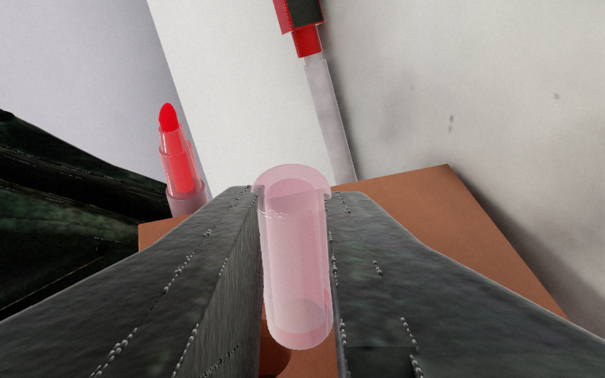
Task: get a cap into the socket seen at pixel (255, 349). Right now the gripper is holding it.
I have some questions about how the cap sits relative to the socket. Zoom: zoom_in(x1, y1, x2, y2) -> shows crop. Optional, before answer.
zoom_in(60, 18, 420, 378)
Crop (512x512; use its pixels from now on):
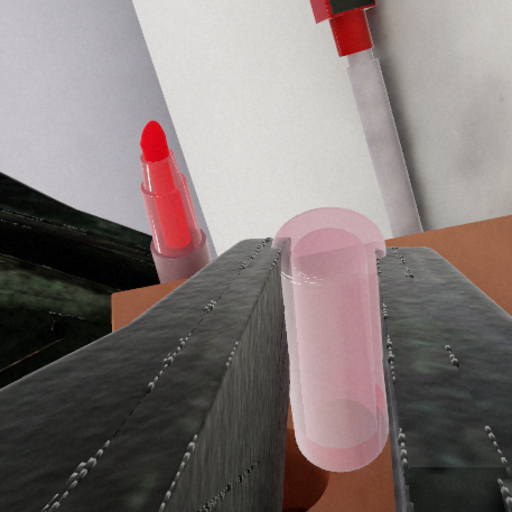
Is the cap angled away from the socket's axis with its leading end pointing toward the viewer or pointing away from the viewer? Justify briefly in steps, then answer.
If it were straight, the cap would be seen about 35° from end-on
It's seen about 31° from end-on
Its rear end leans 35 - 31 = 4° toward the viewer, so its leading end points away from the viewer
So: Away
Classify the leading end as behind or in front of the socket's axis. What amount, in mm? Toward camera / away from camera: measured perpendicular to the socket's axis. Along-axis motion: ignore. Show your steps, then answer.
Leading end at (341, 429), socket at (278, 472)
Gap along the axis ≈ 3.6 mm
Pushed straight in, it lands at (342, 443)
Its miss has a component of 18.8 px away from the viewer
Scale that way ≈ 5.85 px/mm
Offset = 18.8 / 5.85 = 3.2 mm
So: 3.2 mm behind
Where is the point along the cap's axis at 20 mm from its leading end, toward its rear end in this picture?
(335, 346)
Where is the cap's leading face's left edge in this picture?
(295, 436)
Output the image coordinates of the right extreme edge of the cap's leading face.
(387, 422)
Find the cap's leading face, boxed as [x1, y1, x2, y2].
[295, 390, 388, 472]
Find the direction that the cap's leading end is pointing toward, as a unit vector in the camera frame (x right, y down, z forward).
[0.04, 0.71, 0.70]
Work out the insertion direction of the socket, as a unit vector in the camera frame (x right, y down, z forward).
[0.04, 0.76, 0.65]
